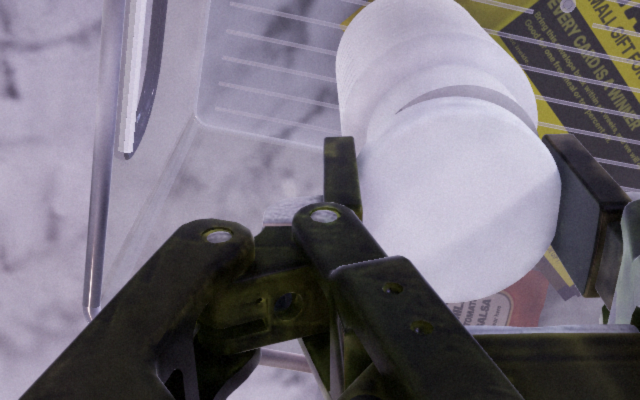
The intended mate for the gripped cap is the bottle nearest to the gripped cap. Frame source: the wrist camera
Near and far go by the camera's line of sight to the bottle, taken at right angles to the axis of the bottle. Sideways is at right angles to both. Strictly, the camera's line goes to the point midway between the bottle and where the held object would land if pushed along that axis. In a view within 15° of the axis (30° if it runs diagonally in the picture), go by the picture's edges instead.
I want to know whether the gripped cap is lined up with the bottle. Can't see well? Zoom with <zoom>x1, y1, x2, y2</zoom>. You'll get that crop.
<zoom>250, 0, 640, 390</zoom>
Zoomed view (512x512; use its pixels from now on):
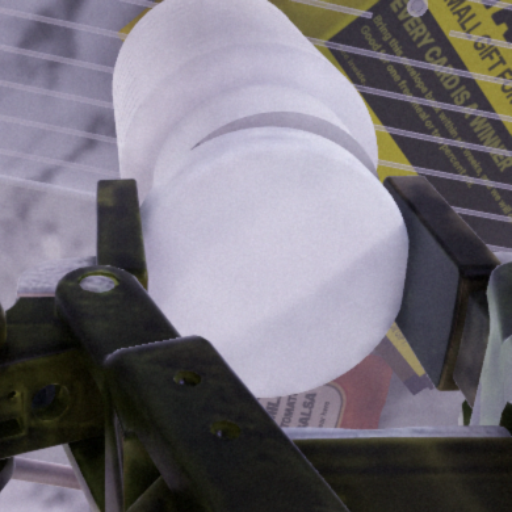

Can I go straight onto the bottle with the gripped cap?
Not yet. Tilt the gripped cap's back end 3 deg away from the viewer, pivoting on its leading end. Shift the gripped cap 4.2 mm to the right and 2.3 mm toward the viewer. Then guide it straight on.

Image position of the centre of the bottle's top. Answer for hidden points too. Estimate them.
(270, 219)

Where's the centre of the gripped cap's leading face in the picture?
(259, 253)

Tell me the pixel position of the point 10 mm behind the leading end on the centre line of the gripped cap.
(270, 276)

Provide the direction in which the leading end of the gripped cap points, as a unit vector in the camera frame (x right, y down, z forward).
[-0.01, -0.39, 0.92]

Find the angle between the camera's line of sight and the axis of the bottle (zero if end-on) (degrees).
26

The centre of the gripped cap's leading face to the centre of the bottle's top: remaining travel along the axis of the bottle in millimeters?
6.4 mm

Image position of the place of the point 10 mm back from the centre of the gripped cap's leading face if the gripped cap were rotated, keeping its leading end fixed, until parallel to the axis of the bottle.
(270, 279)

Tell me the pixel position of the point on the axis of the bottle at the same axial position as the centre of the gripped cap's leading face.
(277, 233)

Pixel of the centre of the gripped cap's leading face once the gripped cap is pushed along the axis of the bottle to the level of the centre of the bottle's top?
(253, 238)

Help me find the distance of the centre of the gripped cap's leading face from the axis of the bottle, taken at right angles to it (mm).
4.8
